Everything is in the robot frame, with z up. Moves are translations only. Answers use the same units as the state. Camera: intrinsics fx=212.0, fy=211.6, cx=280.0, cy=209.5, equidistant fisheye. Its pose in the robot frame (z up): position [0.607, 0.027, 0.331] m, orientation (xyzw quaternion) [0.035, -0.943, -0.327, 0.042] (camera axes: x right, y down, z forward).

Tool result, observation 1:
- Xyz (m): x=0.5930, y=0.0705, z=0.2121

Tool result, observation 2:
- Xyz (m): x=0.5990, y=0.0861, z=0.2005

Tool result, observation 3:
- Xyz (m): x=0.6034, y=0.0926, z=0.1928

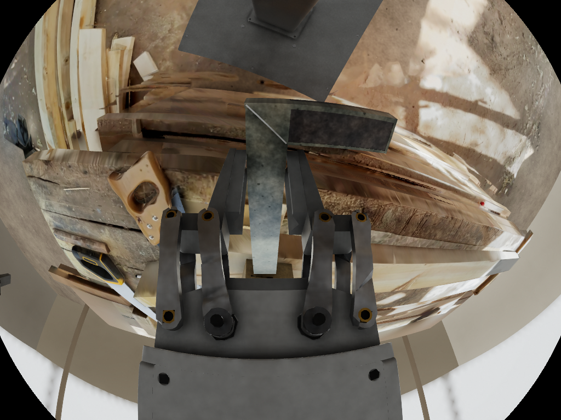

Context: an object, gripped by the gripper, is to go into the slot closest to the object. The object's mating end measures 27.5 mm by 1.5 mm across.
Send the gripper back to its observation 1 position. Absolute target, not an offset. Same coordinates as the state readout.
x=0.5930, y=0.0705, z=0.2121
